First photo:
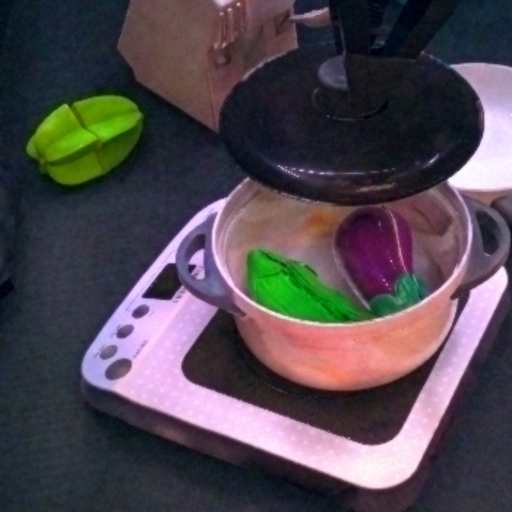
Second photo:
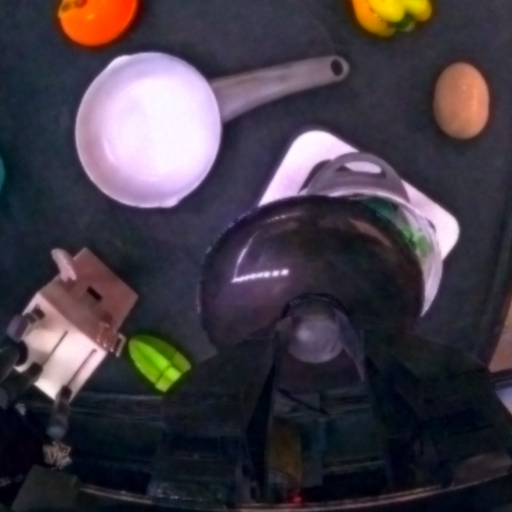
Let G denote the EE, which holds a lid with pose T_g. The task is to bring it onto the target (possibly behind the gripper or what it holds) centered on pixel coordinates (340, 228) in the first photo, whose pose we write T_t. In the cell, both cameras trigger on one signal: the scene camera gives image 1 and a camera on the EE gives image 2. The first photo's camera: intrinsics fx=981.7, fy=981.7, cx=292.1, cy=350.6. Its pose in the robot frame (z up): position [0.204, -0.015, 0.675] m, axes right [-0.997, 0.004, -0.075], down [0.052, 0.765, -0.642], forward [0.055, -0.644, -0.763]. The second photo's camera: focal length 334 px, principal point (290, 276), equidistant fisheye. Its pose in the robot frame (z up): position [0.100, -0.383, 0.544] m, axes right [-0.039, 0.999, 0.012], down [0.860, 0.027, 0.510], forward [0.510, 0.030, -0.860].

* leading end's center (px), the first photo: (350, 121)
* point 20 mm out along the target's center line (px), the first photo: (338, 194)
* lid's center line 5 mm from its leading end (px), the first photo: (350, 112)
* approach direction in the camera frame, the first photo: [0.08, 0.64, 0.76]
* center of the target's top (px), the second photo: (354, 282)
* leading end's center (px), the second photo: (311, 307)
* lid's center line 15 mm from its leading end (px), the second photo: (312, 325)
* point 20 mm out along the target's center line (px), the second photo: (360, 301)
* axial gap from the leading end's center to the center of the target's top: 35.7 mm
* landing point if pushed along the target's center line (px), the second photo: (307, 271)
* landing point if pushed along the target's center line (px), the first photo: (352, 184)
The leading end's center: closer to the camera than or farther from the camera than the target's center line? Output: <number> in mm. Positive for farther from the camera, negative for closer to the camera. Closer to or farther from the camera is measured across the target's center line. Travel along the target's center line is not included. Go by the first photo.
29.1
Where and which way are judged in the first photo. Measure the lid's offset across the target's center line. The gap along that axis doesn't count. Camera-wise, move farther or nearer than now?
Nearer
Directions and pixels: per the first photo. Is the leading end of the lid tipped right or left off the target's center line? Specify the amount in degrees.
2 degrees left
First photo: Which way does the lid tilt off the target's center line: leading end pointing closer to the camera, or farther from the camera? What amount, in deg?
1 degree closer
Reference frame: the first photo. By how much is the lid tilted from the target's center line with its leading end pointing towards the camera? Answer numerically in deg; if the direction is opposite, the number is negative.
1
